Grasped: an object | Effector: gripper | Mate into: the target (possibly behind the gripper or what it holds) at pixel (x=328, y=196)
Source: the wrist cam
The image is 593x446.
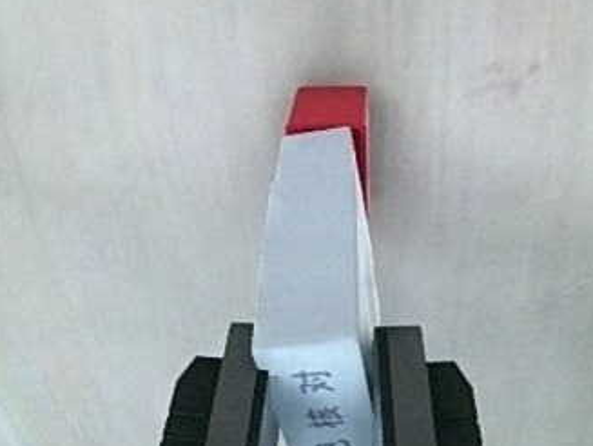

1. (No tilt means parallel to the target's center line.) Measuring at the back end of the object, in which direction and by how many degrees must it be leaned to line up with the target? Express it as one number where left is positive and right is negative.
+4°
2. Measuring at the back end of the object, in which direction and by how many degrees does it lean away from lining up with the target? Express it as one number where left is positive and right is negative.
-4°
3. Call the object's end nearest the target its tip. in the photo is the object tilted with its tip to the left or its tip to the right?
left
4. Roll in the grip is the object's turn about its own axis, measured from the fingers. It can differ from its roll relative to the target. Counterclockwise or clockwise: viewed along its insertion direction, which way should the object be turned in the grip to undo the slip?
It should be turned clockwise in the grip.
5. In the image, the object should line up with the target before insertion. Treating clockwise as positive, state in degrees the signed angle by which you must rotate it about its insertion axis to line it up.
+8°
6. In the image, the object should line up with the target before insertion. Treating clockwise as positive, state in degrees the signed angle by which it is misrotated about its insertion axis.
-8°
